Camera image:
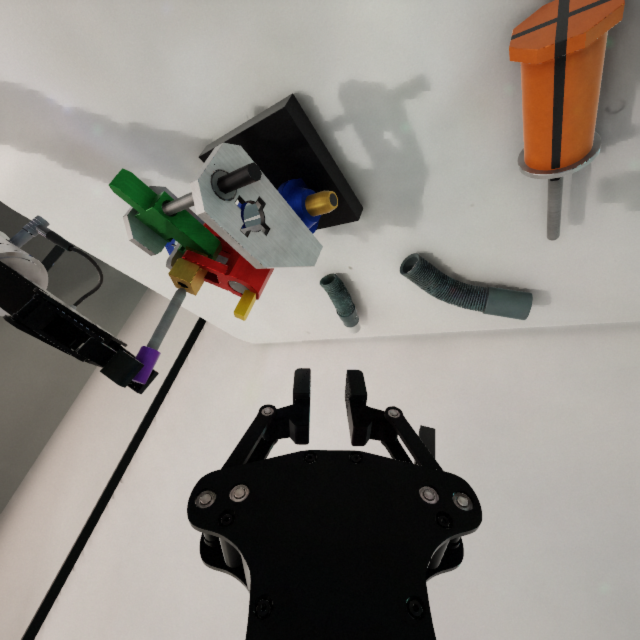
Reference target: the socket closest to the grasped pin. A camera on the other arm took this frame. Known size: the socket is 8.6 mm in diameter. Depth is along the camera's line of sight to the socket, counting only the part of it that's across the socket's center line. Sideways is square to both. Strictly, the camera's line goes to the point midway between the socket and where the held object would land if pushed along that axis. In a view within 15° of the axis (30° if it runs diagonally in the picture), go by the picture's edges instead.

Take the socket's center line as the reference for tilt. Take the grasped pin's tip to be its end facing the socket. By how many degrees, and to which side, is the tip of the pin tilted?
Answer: 3° to the left

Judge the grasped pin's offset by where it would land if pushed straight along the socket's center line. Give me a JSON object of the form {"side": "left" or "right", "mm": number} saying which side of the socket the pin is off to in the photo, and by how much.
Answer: {"side": "right", "mm": 1.9}

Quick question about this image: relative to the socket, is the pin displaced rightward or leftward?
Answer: It's displaced rightward.

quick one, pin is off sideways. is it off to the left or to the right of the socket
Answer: to the right
